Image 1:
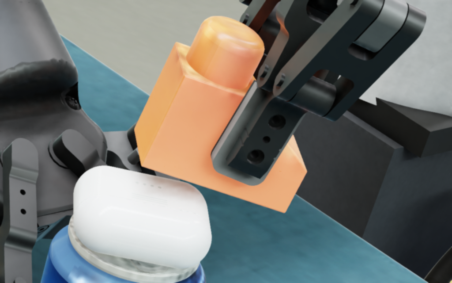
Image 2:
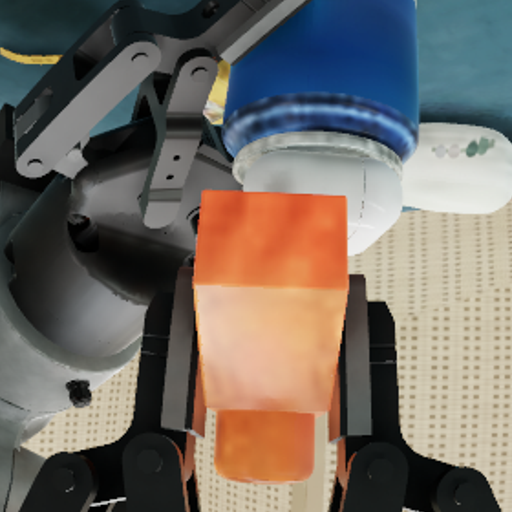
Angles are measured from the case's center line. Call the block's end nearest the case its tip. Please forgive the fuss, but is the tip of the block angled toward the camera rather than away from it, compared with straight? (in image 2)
No
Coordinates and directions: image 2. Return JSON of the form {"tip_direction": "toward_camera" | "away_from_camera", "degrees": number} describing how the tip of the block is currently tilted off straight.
{"tip_direction": "away_from_camera", "degrees": 8}
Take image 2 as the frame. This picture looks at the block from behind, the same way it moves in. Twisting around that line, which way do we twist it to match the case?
Clockwise.
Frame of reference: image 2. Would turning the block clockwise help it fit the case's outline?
Yes.
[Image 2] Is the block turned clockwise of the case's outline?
No.
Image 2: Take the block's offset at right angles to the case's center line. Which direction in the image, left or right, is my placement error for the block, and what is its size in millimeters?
Left, 12 mm
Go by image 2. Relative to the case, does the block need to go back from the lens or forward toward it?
Back from the lens, 24 mm.
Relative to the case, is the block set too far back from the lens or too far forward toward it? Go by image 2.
Too far forward toward the lens, 24 mm.
